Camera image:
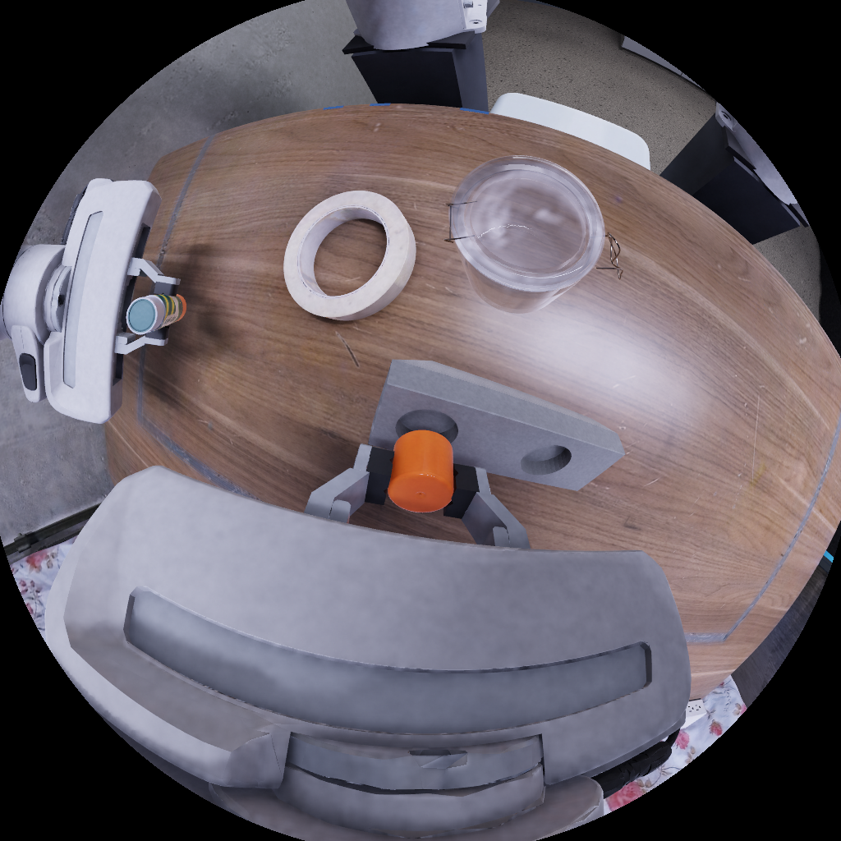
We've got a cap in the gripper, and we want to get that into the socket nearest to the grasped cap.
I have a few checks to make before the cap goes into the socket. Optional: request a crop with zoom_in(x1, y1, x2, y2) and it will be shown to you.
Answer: zoom_in(370, 340, 540, 510)
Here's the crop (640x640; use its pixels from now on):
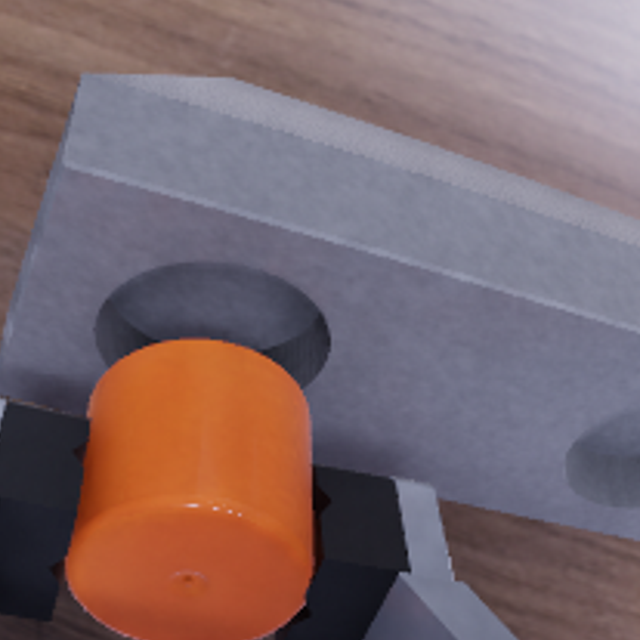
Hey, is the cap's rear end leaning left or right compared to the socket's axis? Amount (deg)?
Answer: 0.7 deg right
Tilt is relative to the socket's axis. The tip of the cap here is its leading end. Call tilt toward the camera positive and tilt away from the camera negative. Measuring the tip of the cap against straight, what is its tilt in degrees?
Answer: -9.7°
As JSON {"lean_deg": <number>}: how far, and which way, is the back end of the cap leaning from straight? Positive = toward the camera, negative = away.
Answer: {"lean_deg": 9.7}
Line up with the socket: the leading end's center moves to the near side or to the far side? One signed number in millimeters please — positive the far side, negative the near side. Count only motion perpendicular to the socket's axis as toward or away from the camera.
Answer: 3.2
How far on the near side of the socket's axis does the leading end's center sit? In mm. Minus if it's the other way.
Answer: 3.2
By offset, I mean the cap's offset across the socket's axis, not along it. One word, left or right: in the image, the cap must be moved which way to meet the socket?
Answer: right
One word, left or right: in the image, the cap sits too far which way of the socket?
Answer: left
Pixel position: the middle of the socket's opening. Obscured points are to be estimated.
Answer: (211, 342)
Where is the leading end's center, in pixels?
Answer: (198, 422)
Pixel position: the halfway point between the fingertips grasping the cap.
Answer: (187, 473)
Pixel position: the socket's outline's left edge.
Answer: (94, 333)
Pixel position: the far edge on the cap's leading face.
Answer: (193, 494)
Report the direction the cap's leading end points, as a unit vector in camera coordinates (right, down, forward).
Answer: [0.05, -0.63, 0.77]
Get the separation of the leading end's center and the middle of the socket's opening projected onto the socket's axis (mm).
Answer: 15.0
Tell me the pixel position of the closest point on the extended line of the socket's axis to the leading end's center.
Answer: (204, 437)
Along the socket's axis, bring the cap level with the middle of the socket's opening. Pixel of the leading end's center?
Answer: (206, 326)
